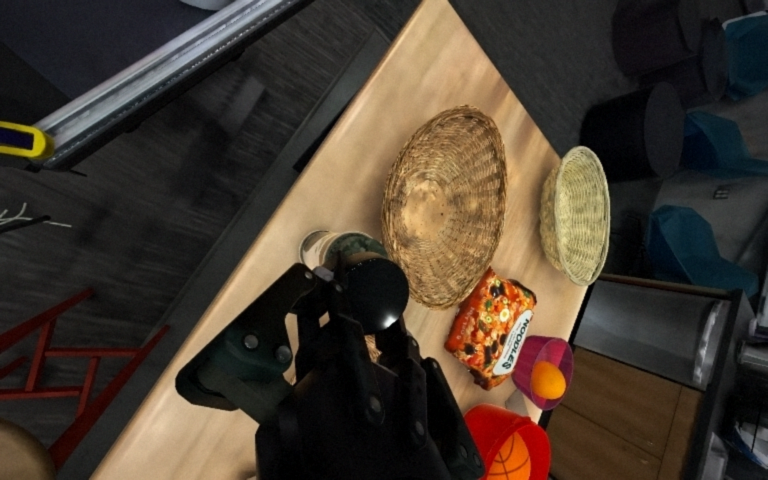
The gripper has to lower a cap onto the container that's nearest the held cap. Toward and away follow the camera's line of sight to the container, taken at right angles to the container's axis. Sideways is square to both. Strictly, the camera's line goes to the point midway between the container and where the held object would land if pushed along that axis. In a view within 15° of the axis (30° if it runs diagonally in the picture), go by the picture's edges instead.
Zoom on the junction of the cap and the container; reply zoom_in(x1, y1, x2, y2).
zoom_in(230, 220, 410, 400)
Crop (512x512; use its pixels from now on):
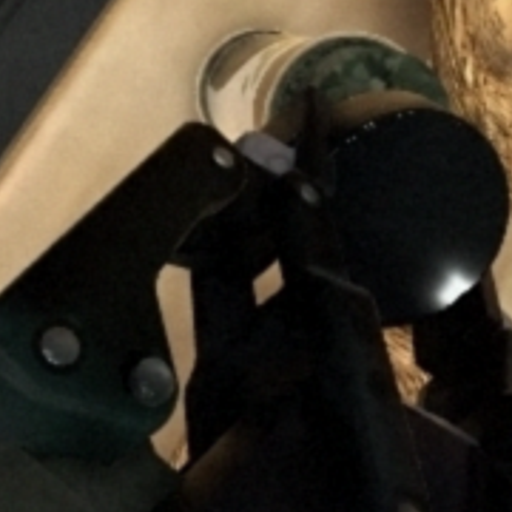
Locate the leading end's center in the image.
(381, 192)
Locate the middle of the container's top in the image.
(382, 129)
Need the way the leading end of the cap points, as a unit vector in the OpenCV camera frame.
[-0.38, -0.17, 0.91]
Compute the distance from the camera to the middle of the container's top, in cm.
20.1 cm
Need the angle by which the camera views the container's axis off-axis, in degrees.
25
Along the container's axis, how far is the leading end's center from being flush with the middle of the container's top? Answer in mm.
14.6 mm
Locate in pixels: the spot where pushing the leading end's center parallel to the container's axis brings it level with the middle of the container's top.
(358, 180)
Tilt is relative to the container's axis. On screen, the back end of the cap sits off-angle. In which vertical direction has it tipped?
Down
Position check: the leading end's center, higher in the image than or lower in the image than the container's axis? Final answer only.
Lower
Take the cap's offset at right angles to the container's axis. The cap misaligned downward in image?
Yes
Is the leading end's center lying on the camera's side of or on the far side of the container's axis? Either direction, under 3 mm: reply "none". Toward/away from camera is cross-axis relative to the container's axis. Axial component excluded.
none
